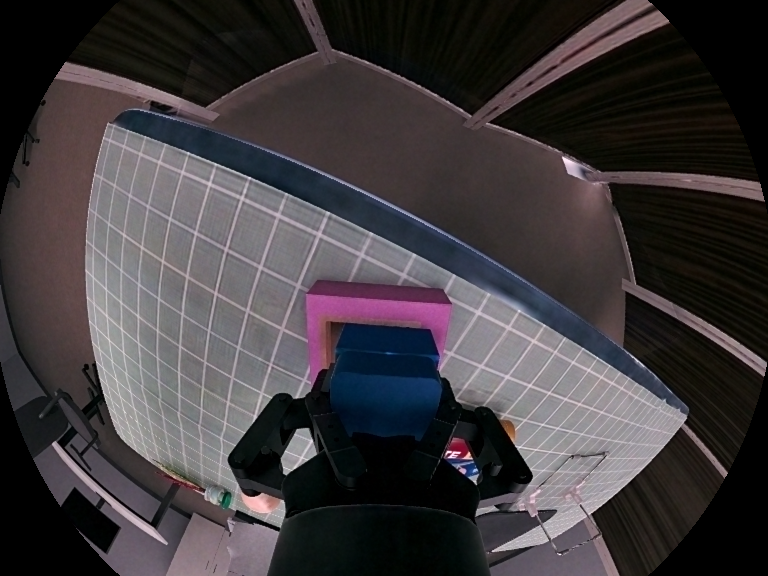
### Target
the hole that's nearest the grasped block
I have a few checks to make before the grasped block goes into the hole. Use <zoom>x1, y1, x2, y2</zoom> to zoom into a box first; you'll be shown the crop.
<zoom>260, 260, 470, 470</zoom>
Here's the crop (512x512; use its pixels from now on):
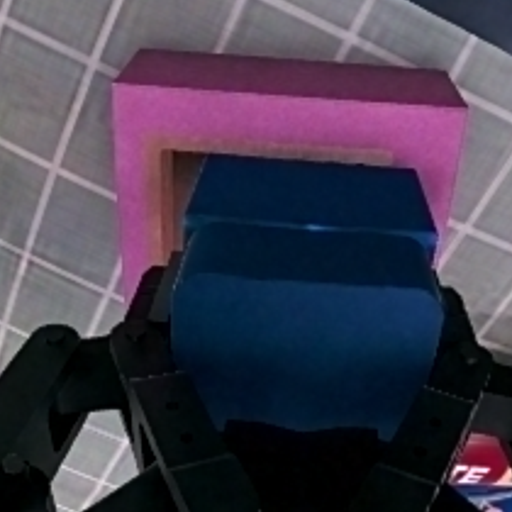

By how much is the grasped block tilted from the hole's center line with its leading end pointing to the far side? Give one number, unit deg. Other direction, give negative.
3

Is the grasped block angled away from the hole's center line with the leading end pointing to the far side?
Yes

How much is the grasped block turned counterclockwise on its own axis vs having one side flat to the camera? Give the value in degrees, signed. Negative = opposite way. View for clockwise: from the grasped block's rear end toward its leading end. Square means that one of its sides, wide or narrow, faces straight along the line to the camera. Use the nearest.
-4

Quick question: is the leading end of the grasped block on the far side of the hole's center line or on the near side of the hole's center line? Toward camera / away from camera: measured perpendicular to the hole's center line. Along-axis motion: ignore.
Near side
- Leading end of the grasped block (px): (303, 251)
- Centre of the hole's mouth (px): (261, 246)
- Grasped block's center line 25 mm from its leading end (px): (302, 297)
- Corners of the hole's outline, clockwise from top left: (159, 148), (374, 164), (351, 327), (164, 313)
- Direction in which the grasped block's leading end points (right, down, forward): [0.01, -0.27, 0.96]
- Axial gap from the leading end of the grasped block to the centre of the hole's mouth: 6.9 mm
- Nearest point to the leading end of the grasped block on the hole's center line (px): (260, 259)
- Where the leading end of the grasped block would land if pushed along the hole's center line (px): (303, 239)
